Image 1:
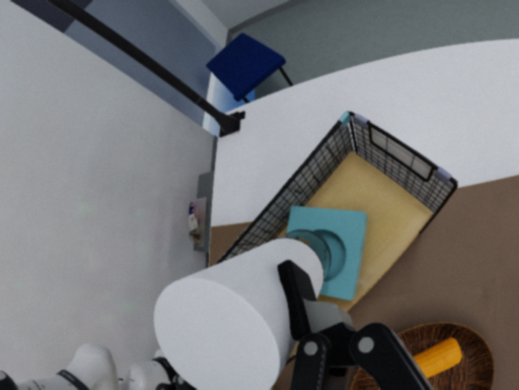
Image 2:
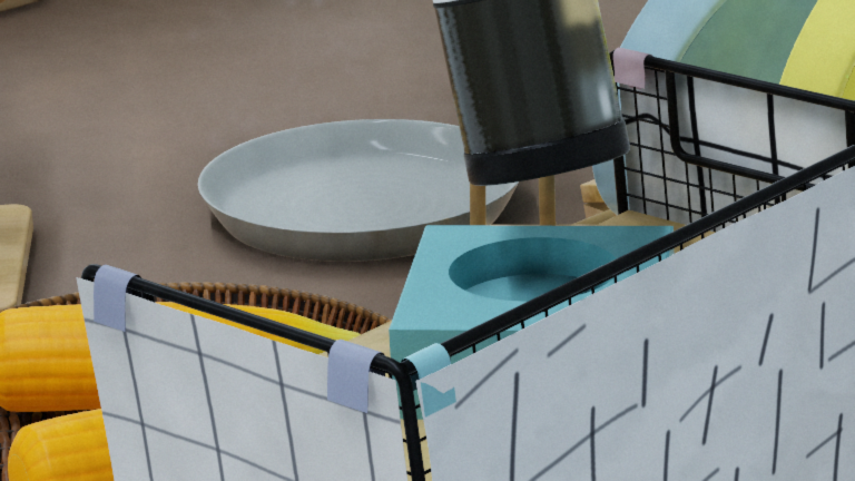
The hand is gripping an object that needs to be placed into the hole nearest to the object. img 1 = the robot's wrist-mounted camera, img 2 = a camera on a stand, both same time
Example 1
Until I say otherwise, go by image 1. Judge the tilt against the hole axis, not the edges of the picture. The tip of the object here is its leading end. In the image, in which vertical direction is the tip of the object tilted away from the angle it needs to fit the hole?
Up
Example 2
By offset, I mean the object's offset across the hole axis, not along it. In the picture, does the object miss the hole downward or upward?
It misses downward in the picture.
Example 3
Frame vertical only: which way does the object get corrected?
Toward the top
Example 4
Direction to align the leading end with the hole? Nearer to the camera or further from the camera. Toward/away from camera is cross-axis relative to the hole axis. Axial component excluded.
nearer
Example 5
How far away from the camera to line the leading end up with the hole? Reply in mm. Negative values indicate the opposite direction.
-6.9
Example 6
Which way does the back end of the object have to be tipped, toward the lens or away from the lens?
Away from the lens
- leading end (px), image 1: (302, 257)
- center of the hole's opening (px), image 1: (319, 255)
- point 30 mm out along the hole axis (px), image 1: (312, 254)
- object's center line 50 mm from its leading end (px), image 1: (291, 269)
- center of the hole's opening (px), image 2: (533, 268)
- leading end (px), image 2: (550, 167)
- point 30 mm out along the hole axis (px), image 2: (530, 193)
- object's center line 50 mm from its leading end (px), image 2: (522, 35)
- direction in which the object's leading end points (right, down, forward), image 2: [0.21, 0.97, 0.11]
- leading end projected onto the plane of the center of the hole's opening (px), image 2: (553, 263)
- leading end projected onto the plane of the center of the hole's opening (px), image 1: (313, 259)
